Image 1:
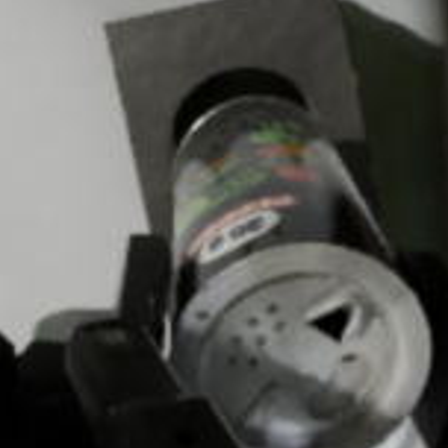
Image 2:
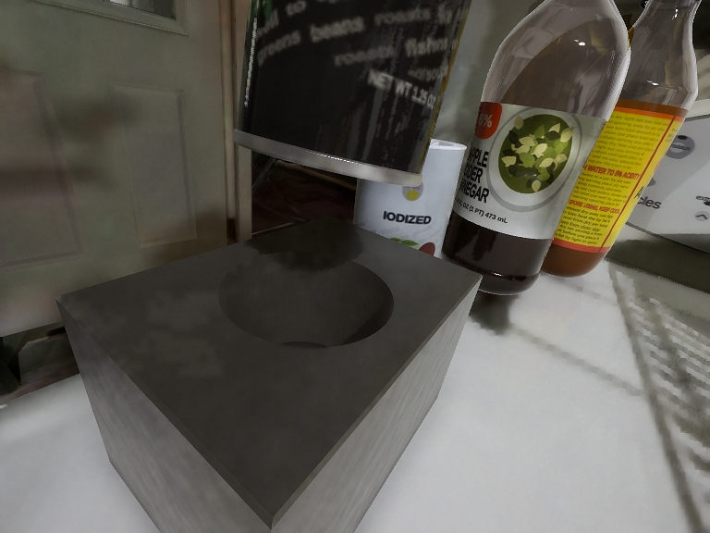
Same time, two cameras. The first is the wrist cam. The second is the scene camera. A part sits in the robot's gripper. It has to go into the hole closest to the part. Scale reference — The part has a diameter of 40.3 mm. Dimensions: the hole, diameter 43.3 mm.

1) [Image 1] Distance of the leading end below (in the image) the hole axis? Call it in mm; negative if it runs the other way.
3.2
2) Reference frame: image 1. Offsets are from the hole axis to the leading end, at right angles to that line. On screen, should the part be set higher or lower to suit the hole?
higher
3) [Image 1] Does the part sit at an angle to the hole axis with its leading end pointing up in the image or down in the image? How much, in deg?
Up, 9°
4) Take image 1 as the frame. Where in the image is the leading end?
[256, 176]
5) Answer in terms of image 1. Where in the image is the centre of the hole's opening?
[247, 146]
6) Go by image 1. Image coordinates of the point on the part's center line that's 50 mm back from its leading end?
[276, 258]
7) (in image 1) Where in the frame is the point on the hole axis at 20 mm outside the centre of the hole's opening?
[250, 157]
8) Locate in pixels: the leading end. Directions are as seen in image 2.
[330, 163]
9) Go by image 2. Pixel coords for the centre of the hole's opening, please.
[309, 288]
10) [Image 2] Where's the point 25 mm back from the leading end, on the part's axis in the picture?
[356, 31]
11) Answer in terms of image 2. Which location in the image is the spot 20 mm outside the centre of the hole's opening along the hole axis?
[317, 214]
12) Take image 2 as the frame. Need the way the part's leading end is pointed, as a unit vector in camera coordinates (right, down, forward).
[-0.23, 0.91, 0.34]
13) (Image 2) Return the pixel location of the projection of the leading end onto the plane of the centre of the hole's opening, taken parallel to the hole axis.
[317, 283]
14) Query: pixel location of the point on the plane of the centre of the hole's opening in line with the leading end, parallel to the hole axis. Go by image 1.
[251, 157]
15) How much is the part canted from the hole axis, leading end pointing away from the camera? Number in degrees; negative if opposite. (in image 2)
-7
